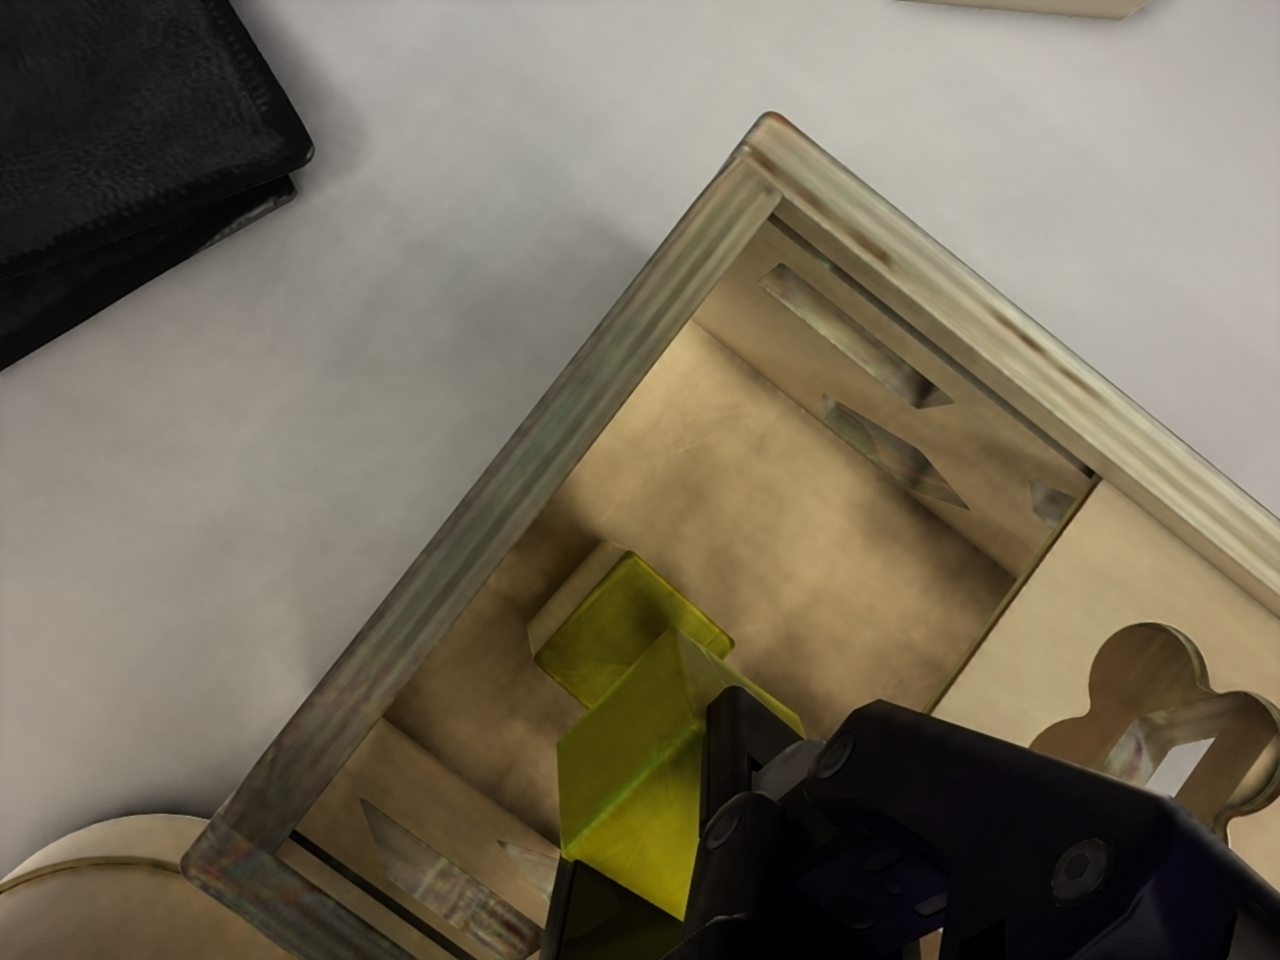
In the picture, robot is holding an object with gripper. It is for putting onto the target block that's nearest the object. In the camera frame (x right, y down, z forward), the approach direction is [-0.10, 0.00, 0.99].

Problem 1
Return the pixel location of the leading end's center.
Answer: [677, 729]
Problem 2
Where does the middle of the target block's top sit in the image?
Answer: [636, 652]
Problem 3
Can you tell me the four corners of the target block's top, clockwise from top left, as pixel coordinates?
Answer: [630, 547], [739, 644], [641, 757], [530, 661]
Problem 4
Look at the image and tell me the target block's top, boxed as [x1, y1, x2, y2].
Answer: [530, 547, 739, 757]
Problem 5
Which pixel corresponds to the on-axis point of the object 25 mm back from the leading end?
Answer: [696, 828]
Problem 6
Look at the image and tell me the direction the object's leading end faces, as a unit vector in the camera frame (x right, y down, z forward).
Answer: [-0.09, -0.42, 0.90]
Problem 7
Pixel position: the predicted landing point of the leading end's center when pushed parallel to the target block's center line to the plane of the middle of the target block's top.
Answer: [651, 691]
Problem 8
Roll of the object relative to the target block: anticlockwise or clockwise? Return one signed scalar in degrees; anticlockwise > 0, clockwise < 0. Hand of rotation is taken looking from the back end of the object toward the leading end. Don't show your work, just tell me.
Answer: 3
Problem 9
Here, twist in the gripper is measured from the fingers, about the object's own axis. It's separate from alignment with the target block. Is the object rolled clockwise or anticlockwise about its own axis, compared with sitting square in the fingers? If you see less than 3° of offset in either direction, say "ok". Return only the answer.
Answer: ok
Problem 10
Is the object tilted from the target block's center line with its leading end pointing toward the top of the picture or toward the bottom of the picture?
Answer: up
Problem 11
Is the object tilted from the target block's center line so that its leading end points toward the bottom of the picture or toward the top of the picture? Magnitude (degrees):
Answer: up, 25°
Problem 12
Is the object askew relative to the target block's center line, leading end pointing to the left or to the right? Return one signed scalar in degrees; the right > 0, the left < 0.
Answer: 0
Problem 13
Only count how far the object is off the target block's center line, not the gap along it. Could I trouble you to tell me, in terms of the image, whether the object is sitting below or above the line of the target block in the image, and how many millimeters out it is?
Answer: Below, 7.7 mm
